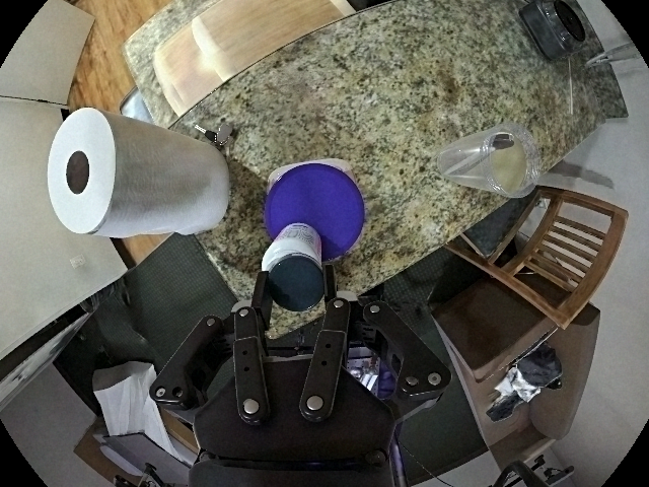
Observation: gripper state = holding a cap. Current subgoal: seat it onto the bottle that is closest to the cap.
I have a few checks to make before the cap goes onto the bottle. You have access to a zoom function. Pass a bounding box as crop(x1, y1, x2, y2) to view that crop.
crop(230, 180, 370, 320)
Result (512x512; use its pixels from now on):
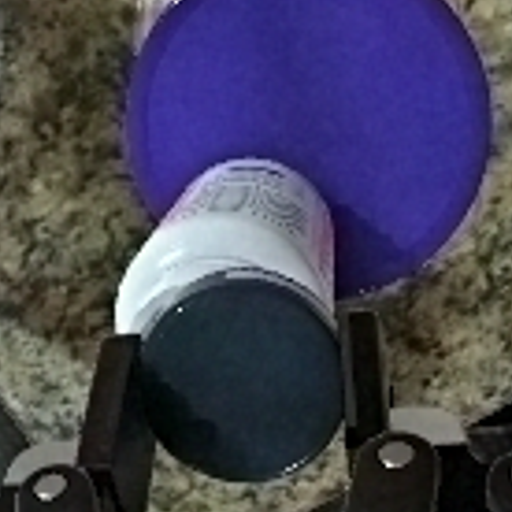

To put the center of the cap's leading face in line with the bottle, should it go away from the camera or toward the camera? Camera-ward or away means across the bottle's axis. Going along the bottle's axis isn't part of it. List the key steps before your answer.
Leading end at [247, 364], bottle at [208, 364]
Gap along the axis ≈ 10.1 mm
Pushed straight on, it lands at [251, 345]
Its miss has a component of 30.5 px toward the camera
Scale that way ≈ 4.51 px/mm
Offset = 30.5 / 4.51 = 6.8 mm
Answer: Away

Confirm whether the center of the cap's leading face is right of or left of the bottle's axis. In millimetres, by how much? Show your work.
Leading end at [247, 364], bottle at [208, 364]
Gap along the axis ≈ 10.1 mm
Pushed straight on, it lands at [251, 345]
Its miss has a component of 35.9 px right
Scale that way ≈ 4.91 px/mm
Offset = 35.9 / 4.91 = 7.3 mm
Answer: Right, 7.3 mm
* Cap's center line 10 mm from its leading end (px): [242, 383]
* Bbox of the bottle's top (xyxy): [122, 280, 297, 443]
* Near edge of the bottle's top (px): [231, 283]
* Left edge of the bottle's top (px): [123, 339]
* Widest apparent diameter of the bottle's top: 177 px
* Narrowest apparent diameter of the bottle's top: 160 px
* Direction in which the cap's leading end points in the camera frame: [-0.02, -0.20, 0.98]
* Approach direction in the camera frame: [-0.01, -0.25, 0.97]
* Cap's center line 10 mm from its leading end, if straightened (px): [242, 385]
